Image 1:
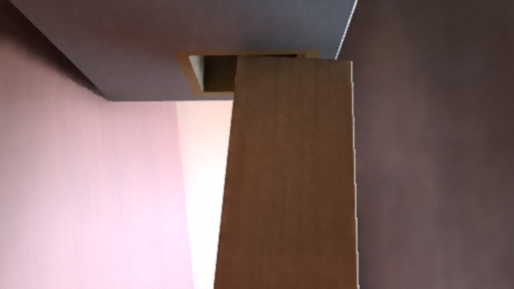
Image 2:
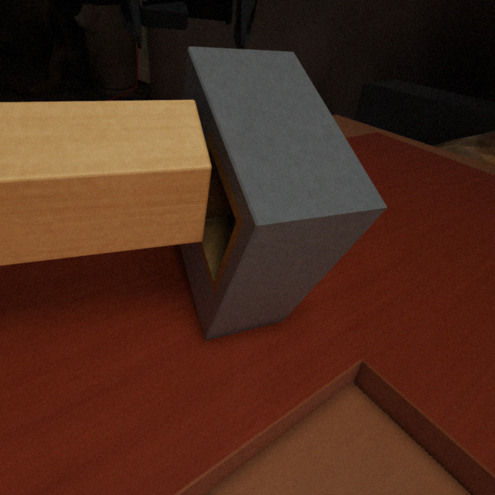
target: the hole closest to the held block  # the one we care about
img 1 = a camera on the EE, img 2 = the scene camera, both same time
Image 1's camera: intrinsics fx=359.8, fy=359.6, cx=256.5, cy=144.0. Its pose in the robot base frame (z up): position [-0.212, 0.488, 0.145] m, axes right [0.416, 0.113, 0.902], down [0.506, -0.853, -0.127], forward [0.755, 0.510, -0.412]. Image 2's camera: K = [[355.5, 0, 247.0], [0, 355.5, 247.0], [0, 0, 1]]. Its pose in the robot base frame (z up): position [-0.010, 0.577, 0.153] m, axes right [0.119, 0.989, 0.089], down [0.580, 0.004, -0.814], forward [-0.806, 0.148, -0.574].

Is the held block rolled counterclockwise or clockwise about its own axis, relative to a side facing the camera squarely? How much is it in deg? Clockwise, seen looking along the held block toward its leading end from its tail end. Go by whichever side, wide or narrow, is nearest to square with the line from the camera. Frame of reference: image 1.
Clockwise, 3°
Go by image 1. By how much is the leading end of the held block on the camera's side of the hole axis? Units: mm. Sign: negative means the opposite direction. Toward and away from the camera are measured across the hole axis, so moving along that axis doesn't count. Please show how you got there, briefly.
Image 1: leading end at (291, 77), hole at (248, 75)
Image 2: leading end at (199, 176), hole at (211, 221)
Let g be the gap along the axis, d the offset away from image 1's camera, and s the offset to the right in image 1
s ≈ 16.4 mm
In image 1 it looks 0.8 mm out along the axis: 0.88 g + 0.47 d - 0.03 s = 0.8
In image 2 it looks -14.7 mm across the axis (down is positive): 0.83 d - 0.56 s = -14.7
Solving: g = 5.0 mm, d = -6.6 mm
Final answer: +6.6
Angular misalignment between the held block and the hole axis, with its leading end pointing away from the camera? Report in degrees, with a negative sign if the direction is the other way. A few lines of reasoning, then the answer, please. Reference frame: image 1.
If it were straight, the held block would be seen about 63° from end-on
It's seen about 58° from end-on
Its tail end leans 63 - 58 = 5° towards the camera, so its leading end points away from the camera
Final answer: +5
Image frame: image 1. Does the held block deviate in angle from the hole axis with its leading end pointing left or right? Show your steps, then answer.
Leading end at (291, 77)
50 mm back along its center line: (286, 212)
If it were straight, that would be at (296, 214)
The difference has a component of 10.4 px left
At about 3.08 px/mm, that's 10.4 / 3.08 = 3.4 mm
Its tail end leans asin(3.4 / 50) = 4° that way, so its leading end points right
Final answer: Right
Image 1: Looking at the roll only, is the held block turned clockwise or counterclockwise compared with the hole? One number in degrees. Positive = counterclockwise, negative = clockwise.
0
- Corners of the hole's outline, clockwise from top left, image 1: (188, 55), (305, 54), (298, 91), (202, 92)
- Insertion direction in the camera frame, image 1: [0.00, -0.96, 0.29]
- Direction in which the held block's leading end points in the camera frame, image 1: [0.07, -0.93, 0.36]
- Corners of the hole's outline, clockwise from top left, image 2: (209, 147), (236, 221), (213, 283), (195, 220)
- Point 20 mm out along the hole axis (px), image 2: (155, 228)
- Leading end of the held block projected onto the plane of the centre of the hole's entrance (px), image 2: (214, 175)
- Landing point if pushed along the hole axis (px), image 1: (291, 65)
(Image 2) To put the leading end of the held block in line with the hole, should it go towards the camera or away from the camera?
Away
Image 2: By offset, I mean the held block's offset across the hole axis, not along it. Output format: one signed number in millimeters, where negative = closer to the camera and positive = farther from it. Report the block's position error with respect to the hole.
-9.0
